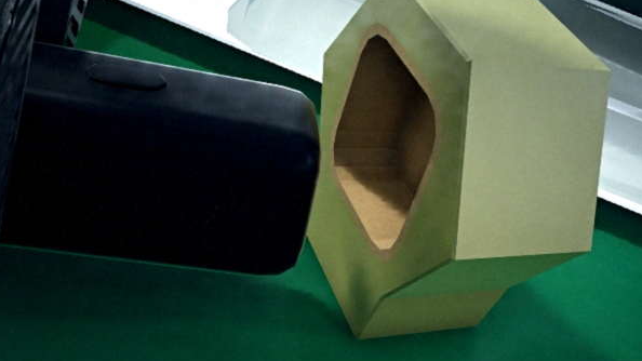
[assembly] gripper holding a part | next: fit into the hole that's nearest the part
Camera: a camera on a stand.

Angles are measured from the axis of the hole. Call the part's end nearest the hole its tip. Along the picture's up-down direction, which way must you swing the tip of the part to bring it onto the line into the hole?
Upward

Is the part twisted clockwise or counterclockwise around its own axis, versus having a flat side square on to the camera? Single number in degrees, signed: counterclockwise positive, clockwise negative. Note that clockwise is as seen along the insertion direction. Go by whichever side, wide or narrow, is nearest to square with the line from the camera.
-28

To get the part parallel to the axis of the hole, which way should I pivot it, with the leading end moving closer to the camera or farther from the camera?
farther

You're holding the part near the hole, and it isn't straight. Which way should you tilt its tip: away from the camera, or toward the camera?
away

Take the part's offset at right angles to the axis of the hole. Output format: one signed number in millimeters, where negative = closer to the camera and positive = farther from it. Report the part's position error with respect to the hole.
4.4

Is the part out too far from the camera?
Yes

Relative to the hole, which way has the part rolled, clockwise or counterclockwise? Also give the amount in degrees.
9° counterclockwise

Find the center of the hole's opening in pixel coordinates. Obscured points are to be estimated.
(378, 142)

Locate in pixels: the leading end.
(308, 185)

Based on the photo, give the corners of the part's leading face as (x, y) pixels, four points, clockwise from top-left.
(318, 93), (328, 154), (298, 283), (293, 209)

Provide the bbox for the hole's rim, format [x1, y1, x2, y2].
[327, 19, 445, 266]

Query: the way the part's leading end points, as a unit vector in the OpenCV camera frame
[0.96, 0.14, 0.25]

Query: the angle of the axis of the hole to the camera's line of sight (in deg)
62

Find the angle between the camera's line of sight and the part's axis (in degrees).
82

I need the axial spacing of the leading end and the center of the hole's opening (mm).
13.5

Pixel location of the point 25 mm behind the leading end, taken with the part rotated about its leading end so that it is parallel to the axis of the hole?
(183, 186)

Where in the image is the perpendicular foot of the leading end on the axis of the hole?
(317, 141)

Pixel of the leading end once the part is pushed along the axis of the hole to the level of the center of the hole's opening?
(368, 184)

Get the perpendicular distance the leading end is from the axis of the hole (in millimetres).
9.7
